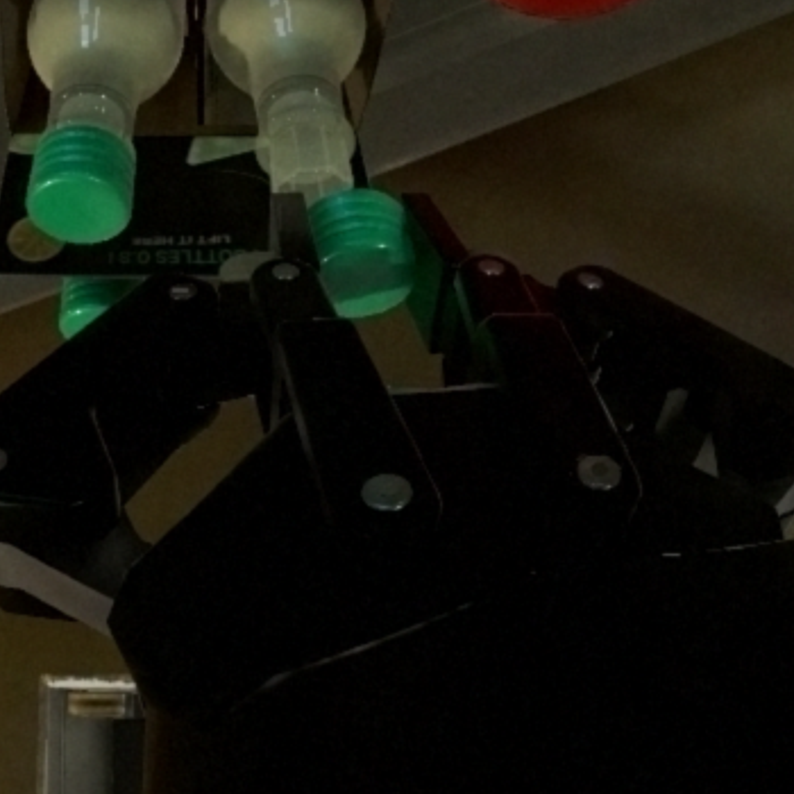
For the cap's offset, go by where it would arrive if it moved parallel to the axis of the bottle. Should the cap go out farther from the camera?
No

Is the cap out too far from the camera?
Yes

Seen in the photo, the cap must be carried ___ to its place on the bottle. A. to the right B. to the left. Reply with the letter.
B

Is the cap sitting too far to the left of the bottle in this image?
No

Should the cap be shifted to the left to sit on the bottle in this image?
Yes

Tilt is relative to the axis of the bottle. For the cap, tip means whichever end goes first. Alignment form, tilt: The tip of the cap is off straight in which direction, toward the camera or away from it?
The tip is off straight by 5° away from the camera.
